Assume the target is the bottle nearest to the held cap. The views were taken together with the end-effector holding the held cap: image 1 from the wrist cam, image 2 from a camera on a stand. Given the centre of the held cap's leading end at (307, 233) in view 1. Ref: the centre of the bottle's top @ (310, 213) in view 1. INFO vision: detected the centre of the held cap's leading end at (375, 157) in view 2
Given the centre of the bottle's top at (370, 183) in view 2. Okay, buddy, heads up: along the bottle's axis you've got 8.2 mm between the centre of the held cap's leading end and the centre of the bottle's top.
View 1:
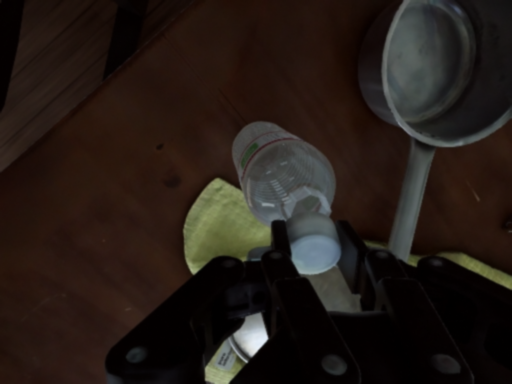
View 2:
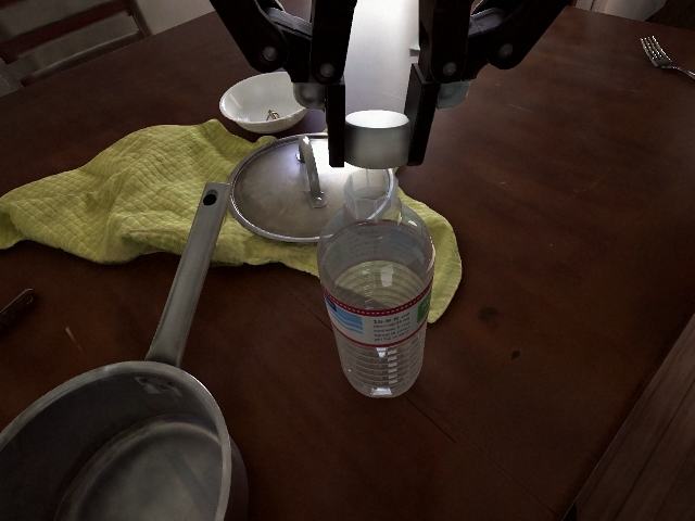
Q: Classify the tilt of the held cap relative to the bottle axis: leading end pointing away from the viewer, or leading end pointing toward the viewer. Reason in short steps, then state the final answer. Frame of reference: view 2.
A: If it were straight, the held cap would be seen about 53° from end-on
It's seen about 70° from end-on
Its rear end leans 70 - 53 = 17° away from the viewer, so its leading end points toward the viewer
Answer: Toward
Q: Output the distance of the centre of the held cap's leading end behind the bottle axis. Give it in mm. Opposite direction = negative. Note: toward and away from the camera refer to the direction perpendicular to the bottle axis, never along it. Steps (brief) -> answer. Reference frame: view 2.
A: View 2: leading end at (375, 157), bottle at (370, 183)
View 1: leading end at (307, 233), bottle at (310, 213)
Let g be the gap along the axis, d the offset away from view 2's camera, and s the offset to the right in view 2
s ≈ 2.9 mm
In view 2 it looks 11.5 mm out along the axis: 0.76 g + 0.65 d - 0.01 s = 11.5
In view 1 it looks -7.7 mm across the axis (right is positive): -0.68 d - 0.73 s = -7.7
Solving: g = 8.1 mm, d = 8.2 mm
Answer: 8.2
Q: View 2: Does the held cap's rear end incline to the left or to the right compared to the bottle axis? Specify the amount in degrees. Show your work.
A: Leading end at (375, 157)
10 mm back along its center line: (376, 134)
If it were straight, that would be at (374, 137)
The difference has a component of 2.1 px to the right
At about 2.35 px/mm, that's 2.1 / 2.35 = 0.9 mm
Its rear end leans asin(0.9 / 10) = 5° that way, so its leading end points to the left
Answer: 5° right
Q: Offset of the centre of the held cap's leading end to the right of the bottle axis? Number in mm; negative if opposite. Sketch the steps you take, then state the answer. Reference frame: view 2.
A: Leading end at (375, 157), bottle at (370, 183)
Gap along the axis ≈ 8.2 mm
Pushed straight on, it lands at (376, 171)
Its miss has a component of 6.4 px to the right
Scale that way ≈ 2.21 px/mm
Offset = 6.4 / 2.21 = 2.9 mm
Answer: 2.9
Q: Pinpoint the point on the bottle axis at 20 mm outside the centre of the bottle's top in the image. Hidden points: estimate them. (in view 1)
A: (322, 228)
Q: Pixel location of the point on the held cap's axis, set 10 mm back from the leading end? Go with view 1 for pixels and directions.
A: (310, 246)
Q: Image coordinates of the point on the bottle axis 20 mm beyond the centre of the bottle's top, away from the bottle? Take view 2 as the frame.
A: (368, 145)
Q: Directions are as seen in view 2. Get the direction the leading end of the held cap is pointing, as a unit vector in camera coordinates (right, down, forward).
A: [0.00, 0.82, 0.57]
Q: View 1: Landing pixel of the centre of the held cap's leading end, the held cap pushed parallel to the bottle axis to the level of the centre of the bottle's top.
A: (303, 226)
